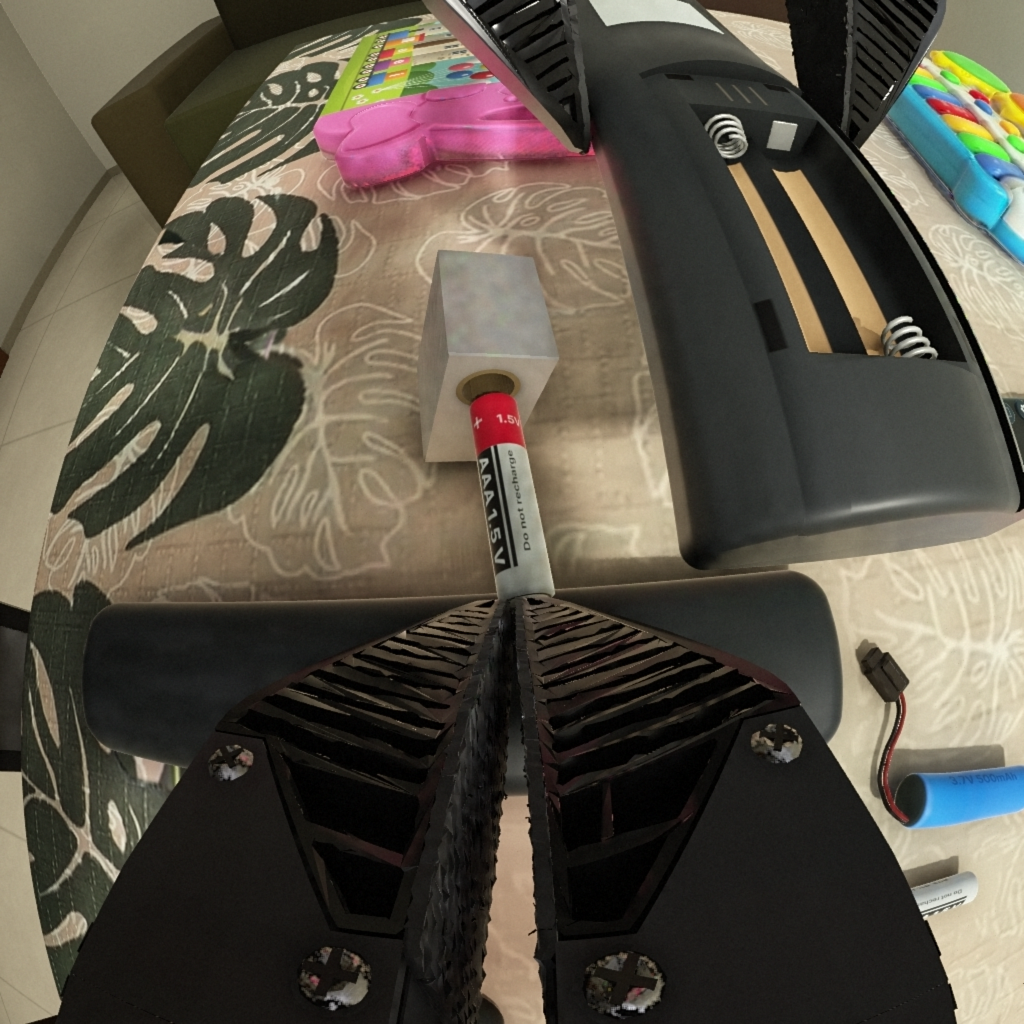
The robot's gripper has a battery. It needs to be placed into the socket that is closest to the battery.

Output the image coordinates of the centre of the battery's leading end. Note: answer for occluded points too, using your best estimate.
(492, 402)
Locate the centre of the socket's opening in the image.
(488, 389)
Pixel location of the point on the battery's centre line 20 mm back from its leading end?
(506, 482)
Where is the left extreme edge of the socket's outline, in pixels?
(462, 393)
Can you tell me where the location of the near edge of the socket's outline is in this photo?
(485, 373)
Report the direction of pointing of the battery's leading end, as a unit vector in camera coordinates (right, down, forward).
[-0.16, -0.90, 0.41]
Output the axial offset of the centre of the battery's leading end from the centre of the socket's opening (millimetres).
1.8 mm
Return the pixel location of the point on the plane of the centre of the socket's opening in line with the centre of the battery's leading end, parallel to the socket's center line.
(491, 395)
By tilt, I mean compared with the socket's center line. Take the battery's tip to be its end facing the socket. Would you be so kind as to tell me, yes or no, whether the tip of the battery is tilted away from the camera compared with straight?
Yes
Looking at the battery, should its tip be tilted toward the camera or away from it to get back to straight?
toward
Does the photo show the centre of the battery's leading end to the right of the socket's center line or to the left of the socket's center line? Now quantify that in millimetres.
Right, 0.4 mm
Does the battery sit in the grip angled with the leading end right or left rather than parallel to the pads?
Left
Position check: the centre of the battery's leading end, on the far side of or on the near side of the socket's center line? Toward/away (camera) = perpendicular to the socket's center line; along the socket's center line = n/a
Far side
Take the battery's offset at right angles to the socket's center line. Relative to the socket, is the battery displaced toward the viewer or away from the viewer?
Away from the viewer
